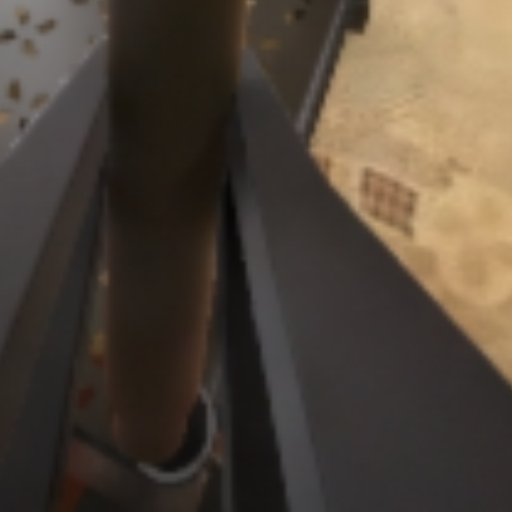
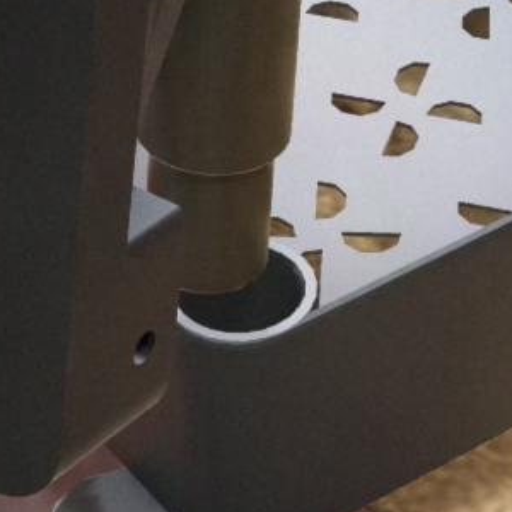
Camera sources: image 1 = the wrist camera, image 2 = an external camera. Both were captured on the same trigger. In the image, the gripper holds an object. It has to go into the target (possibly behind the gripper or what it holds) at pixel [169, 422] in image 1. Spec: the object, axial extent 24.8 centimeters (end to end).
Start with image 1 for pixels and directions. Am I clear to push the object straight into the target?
Not yet. Swing the object's rear end 6° down in the image, pivoting on its bottom. Shift the object 4 mm right and 1 mm up in the image. Then slide it straight in.
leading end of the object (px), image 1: [149, 421]
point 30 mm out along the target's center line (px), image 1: [173, 361]
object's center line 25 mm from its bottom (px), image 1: [154, 353]
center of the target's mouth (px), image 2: [239, 288]
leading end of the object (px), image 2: [206, 258]
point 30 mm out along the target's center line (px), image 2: [232, 73]
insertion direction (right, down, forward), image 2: [0.01, 0.74, 0.67]
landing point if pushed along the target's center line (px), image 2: [206, 280]
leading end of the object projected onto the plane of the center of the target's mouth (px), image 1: [149, 427]
